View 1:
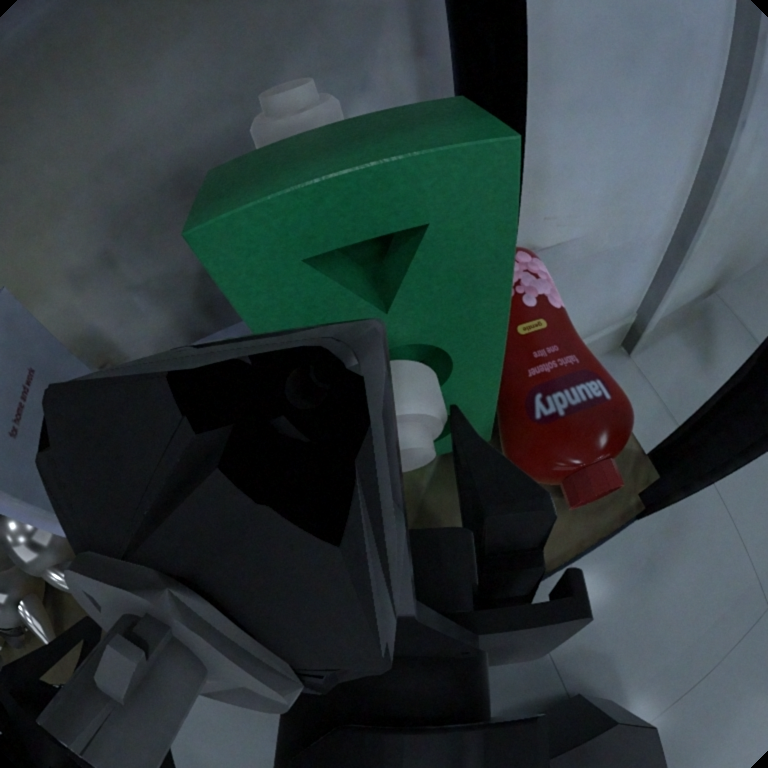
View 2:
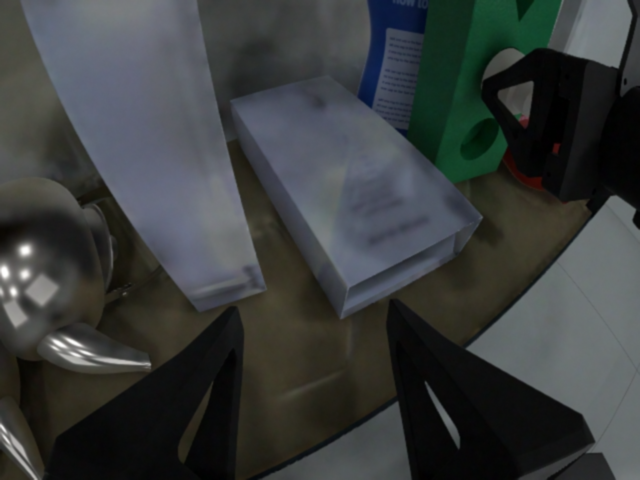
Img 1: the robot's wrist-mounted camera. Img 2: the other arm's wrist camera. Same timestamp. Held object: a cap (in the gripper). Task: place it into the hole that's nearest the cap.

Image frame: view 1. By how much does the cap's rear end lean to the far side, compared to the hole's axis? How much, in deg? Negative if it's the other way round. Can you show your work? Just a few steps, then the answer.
Leading end at x=388, y=391
30 mm back along its center line: x=402, y=454
If it were straight, that would be at x=403, y=454
The difference has a component of 0.1 px to the near side
At about 0.85 px/mm, that's 0.1 / 0.85 = 0.1 mm
Its rear end leans asin(0.1 / 30) = 0° that way
Answer: 0
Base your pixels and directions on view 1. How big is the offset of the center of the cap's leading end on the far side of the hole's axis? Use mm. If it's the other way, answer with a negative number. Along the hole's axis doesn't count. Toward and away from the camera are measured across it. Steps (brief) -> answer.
View 1: leading end at x=388, y=391, hole at x=405, y=377
View 2: leading end at x=503, y=76, hole at x=503, y=74
Let g be the gap along the axis, d the offset away from view 1's camera, and s the offset to the right in view 1
s ≈ -8.9 mm
In view 1 it looks 4.4 mm out along the axis: 0.85 g + 0.53 d + 0.02 s = 4.4
In view 2 it looks 1.4 mm across the axis (down is positive): 0.93 d - 0.38 s = 1.4
Solving: g = 6.7 mm, d = -2.1 mm
Answer: -2.1
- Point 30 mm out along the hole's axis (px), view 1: x=421, y=436
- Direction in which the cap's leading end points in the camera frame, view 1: [-0.18, -0.83, 0.53]
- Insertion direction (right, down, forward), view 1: [-0.19, -0.83, 0.52]
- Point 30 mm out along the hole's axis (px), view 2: x=531, y=95
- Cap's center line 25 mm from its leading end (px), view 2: x=526, y=94
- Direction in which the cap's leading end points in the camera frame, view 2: [-0.34, -0.77, 0.53]
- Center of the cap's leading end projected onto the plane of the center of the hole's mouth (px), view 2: x=496, y=71
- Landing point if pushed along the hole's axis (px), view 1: x=385, y=379
